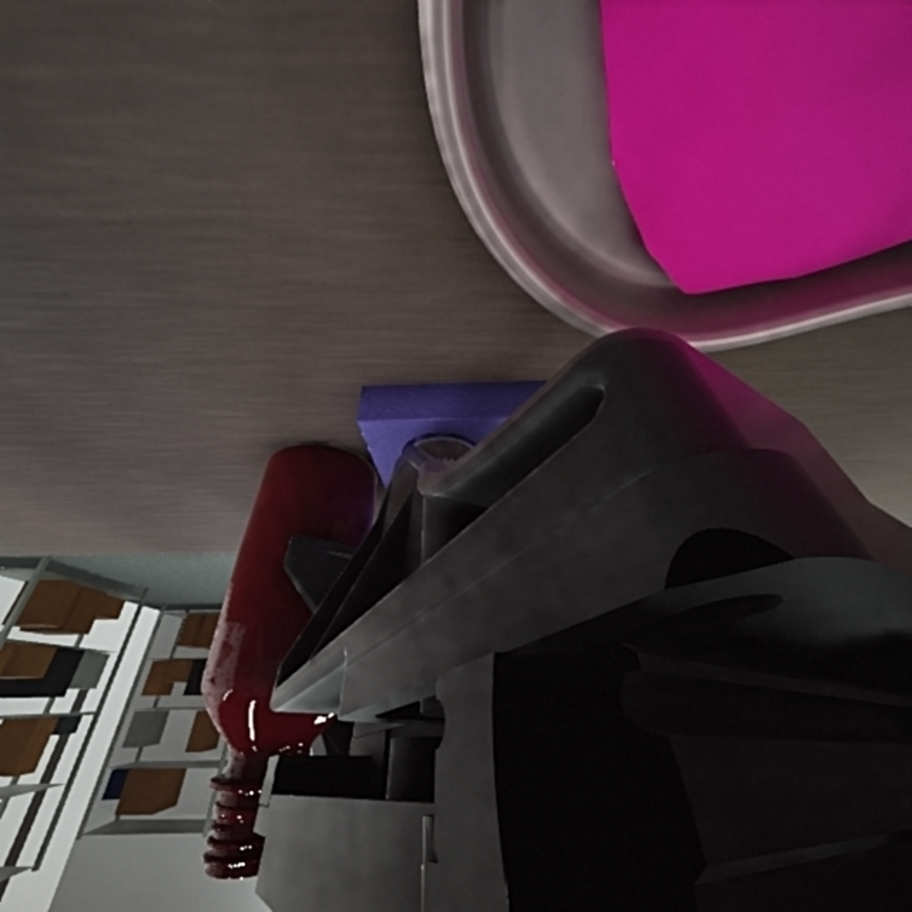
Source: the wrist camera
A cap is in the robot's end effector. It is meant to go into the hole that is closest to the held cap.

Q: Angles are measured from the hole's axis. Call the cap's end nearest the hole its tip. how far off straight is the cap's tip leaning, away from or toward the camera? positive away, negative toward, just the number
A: +8.2°
